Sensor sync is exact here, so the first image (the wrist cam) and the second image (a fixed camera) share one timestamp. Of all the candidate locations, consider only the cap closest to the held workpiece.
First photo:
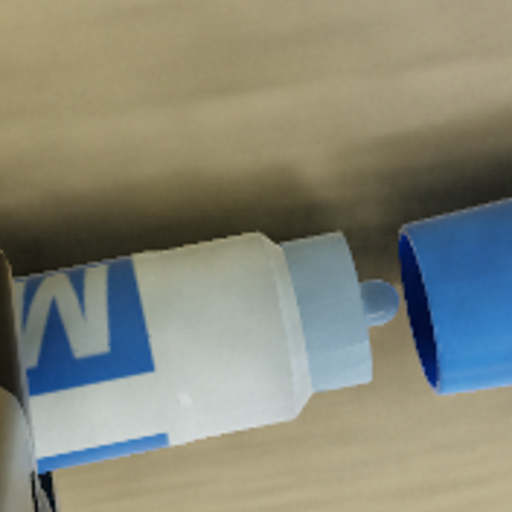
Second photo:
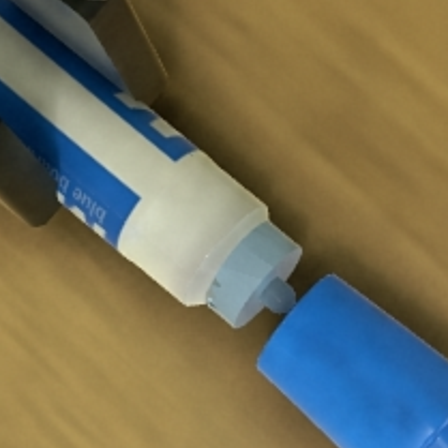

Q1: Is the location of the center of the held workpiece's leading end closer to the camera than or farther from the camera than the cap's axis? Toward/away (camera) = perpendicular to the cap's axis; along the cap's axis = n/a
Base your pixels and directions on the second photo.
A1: farther
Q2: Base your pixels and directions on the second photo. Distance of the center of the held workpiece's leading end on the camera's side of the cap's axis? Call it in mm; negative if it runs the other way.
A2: -1.1
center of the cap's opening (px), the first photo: (419,310)
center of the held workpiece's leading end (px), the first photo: (398,297)
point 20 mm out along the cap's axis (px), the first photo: (199,356)
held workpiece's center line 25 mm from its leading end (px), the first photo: (123,352)
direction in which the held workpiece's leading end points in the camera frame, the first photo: [0.98, -0.20, 0.04]
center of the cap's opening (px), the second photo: (294,320)
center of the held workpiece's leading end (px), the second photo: (292,307)
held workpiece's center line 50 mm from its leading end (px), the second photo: (12,75)
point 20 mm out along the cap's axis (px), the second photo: (179,224)
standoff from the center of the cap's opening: 1.5 mm
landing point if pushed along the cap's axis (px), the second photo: (300,315)
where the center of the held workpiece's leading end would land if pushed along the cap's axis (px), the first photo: (415,294)
